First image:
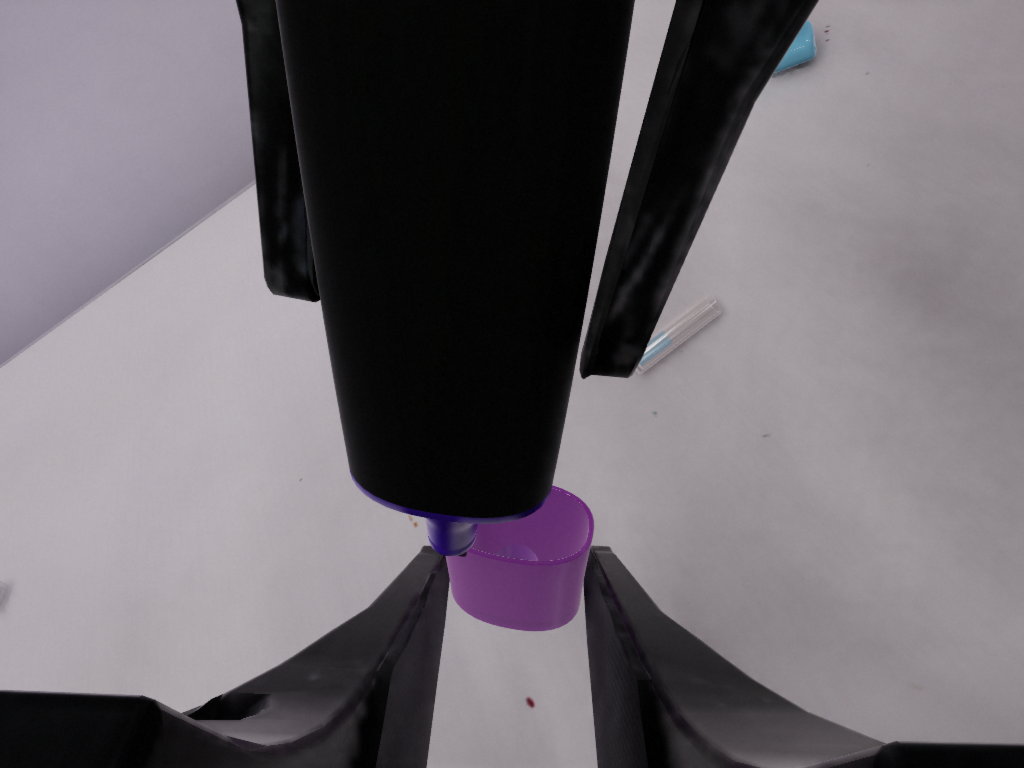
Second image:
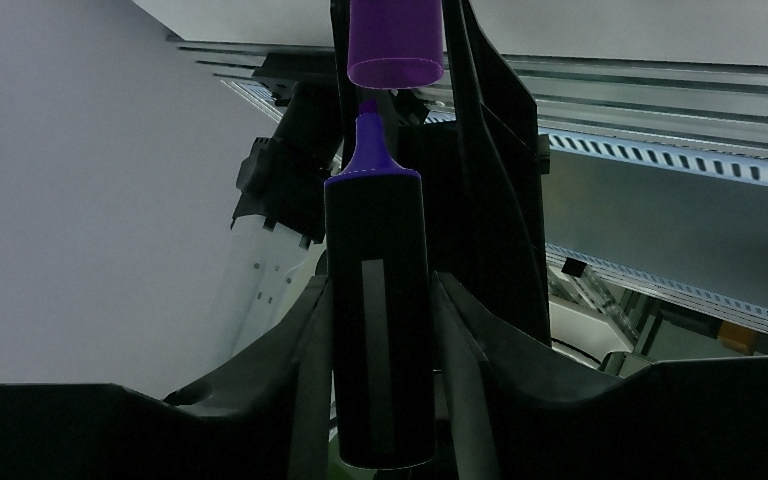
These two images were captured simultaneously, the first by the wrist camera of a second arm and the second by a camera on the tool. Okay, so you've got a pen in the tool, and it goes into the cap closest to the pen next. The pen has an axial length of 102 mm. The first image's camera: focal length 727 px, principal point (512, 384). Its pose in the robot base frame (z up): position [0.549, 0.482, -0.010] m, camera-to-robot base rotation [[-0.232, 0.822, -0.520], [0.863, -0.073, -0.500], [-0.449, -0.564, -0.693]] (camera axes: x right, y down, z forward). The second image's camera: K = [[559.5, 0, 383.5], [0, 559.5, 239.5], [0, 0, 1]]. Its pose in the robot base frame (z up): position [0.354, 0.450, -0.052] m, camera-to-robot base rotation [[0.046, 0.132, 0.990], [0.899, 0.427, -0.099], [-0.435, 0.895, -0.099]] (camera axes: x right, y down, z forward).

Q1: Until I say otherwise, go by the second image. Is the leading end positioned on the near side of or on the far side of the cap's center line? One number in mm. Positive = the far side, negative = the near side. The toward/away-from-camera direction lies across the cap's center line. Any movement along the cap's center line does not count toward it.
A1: 10.2
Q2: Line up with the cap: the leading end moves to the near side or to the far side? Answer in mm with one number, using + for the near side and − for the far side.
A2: 10.2
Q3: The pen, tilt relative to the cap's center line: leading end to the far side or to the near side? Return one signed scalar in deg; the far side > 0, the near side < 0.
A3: 1
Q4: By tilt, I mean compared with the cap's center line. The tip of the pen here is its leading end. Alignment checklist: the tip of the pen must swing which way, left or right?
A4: right
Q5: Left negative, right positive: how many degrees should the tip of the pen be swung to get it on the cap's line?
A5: 4°
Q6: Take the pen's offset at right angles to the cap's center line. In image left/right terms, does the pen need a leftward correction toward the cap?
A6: No
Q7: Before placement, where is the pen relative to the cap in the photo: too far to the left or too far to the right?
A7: It's too far to the left.
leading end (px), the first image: (452, 552)
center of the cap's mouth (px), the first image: (515, 518)
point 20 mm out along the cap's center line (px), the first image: (515, 452)
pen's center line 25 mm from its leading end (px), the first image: (453, 469)
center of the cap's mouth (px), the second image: (395, 74)
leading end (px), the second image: (368, 99)
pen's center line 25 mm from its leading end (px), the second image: (372, 177)
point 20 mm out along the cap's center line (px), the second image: (395, 140)
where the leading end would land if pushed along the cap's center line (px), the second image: (368, 92)
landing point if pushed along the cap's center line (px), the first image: (453, 558)
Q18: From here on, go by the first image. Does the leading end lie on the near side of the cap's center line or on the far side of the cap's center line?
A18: near side
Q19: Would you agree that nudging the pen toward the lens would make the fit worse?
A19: Yes
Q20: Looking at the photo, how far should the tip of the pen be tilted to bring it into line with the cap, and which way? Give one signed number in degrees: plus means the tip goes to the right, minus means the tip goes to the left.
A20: 4°
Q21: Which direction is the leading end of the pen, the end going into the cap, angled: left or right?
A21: left
